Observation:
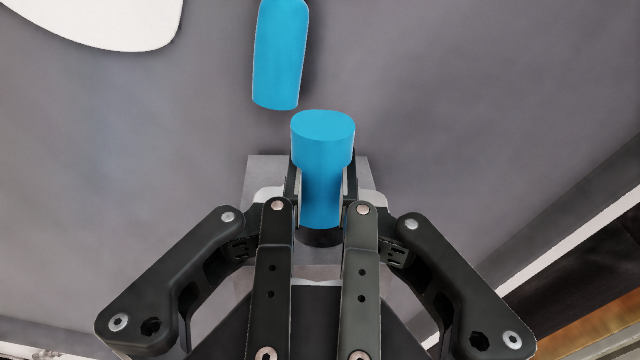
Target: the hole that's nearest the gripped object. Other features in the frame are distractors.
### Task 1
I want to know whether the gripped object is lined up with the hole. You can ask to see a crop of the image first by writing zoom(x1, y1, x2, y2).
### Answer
zoom(230, 100, 420, 290)
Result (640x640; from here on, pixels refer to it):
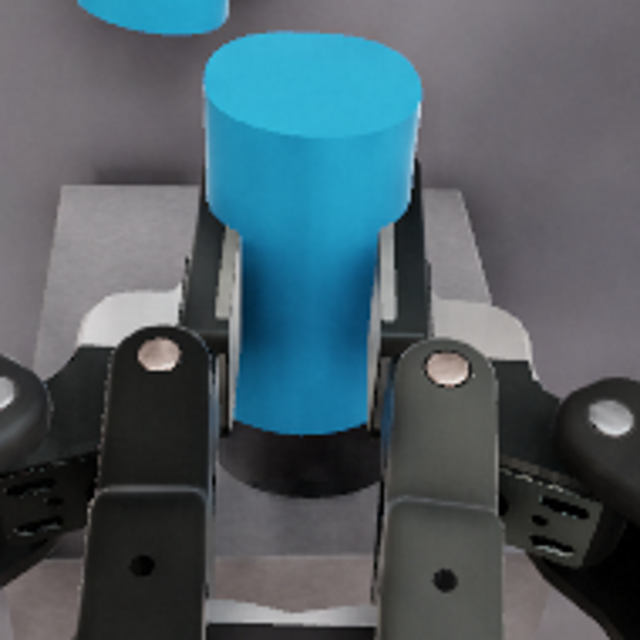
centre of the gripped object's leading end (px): (299, 375)
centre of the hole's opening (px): (306, 439)
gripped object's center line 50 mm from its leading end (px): (320, 128)
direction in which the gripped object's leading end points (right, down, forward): [-0.06, 0.72, 0.69]

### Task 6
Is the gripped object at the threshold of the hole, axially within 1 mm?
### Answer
no
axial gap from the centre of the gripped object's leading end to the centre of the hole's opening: 11.6 mm
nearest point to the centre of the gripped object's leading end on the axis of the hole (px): (310, 391)
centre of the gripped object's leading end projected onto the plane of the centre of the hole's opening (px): (295, 424)

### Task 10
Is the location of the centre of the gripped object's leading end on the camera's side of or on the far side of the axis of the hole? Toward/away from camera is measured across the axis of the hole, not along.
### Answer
far side

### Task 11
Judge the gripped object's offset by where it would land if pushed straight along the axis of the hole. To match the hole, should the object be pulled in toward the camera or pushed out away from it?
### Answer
Pulled in

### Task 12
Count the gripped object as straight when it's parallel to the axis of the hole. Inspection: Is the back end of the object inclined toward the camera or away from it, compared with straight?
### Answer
The back end is inclined 4° toward the camera.

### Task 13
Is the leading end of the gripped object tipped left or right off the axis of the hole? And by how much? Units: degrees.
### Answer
0 deg
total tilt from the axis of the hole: 4 deg
